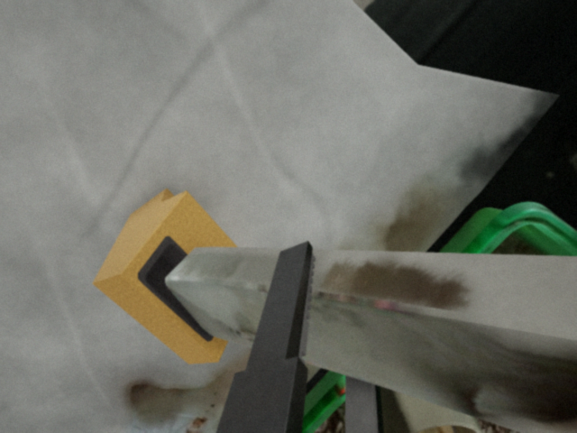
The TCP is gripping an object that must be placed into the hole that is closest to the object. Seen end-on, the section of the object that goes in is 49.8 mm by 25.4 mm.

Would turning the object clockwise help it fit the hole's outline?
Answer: No.

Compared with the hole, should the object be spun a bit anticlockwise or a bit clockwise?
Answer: anticlockwise

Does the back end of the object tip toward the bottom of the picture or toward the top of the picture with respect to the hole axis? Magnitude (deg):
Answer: 12.2° down

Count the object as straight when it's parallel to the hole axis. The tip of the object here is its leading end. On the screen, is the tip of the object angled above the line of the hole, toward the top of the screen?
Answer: Yes

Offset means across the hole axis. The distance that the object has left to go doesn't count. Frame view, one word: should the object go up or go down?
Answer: up

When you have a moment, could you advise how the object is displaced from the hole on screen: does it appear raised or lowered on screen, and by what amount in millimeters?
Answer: Lowered, 2.7 mm
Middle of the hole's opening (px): (188, 289)
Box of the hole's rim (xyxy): [142, 241, 227, 336]
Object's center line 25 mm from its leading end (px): (224, 296)

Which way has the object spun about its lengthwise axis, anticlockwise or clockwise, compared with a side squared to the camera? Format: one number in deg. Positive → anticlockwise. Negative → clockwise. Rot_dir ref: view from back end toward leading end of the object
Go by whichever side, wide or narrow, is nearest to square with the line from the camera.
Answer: -34.6
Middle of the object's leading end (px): (199, 291)

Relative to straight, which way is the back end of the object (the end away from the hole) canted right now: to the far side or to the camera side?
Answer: Camera side

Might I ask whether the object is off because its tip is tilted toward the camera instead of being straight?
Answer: No
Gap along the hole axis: 8.2 mm
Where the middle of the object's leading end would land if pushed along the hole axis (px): (190, 293)
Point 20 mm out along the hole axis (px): (210, 284)
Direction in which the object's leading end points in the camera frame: [-0.69, 0.04, 0.72]
